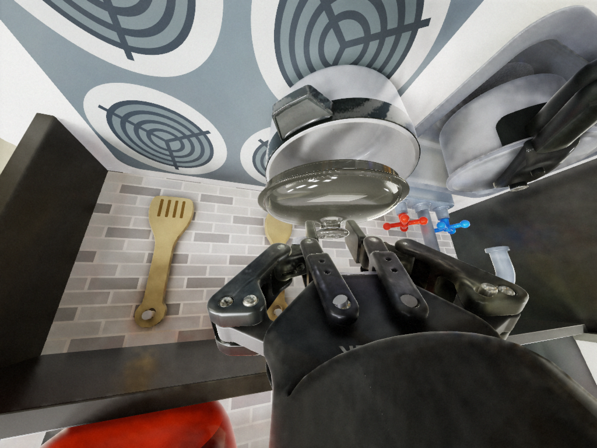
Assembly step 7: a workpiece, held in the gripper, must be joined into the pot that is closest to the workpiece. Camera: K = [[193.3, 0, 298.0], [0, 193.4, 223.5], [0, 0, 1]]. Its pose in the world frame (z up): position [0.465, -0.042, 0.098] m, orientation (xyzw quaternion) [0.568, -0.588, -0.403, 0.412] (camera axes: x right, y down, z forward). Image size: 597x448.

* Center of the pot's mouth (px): (337, 178)
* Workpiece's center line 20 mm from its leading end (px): (329, 214)
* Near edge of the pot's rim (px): (334, 124)
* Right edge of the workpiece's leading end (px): (397, 186)
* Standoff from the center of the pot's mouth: 10.0 mm
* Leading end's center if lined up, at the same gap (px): (338, 189)
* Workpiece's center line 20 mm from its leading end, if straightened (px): (330, 213)
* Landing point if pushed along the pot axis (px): (327, 183)

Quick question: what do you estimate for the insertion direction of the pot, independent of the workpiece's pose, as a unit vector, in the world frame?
[0.00, 0.00, -1.00]

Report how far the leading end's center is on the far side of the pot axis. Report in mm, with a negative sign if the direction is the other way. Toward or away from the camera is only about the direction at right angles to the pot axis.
4.6

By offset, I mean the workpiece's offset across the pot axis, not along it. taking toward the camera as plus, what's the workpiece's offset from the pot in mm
-4.6 mm

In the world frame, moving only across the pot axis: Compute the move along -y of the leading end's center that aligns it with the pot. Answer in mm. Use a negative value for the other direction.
8.0

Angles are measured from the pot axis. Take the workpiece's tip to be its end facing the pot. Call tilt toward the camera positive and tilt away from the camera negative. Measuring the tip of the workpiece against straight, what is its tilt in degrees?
+7°

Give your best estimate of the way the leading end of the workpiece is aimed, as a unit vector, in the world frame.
[0.13, 0.00, -0.99]
